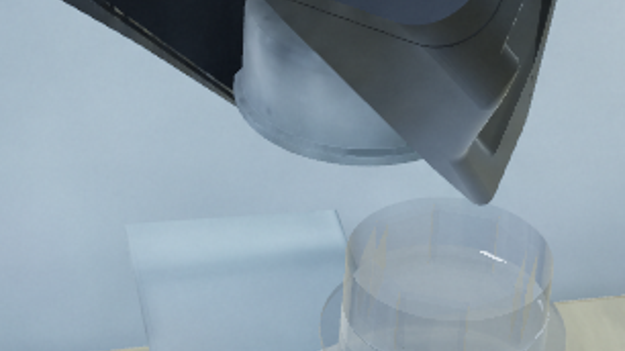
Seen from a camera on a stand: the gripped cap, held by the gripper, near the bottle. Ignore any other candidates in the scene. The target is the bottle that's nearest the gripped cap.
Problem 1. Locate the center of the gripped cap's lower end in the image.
(362, 93)
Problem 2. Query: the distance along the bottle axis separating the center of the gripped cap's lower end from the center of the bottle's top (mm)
23.1 mm
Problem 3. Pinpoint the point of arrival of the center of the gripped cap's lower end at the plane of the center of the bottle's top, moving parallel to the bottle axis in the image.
(353, 256)
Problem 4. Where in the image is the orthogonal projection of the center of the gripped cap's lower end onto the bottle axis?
(465, 92)
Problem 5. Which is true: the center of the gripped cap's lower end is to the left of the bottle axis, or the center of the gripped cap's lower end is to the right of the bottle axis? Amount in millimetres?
left, 11.7 mm
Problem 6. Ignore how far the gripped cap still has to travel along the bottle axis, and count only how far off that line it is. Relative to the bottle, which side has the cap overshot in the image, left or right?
Left
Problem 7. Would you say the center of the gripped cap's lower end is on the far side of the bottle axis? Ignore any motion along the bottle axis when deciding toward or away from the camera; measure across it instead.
no
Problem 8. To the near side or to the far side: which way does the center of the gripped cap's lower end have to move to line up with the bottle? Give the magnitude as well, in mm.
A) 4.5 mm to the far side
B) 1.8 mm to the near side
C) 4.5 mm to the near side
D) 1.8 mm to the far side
D
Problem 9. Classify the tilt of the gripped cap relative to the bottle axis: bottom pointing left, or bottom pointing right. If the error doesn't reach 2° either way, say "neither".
neither
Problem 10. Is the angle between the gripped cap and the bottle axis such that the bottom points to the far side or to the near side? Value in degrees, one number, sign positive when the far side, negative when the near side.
+2
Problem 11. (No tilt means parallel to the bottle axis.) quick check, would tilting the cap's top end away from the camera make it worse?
no
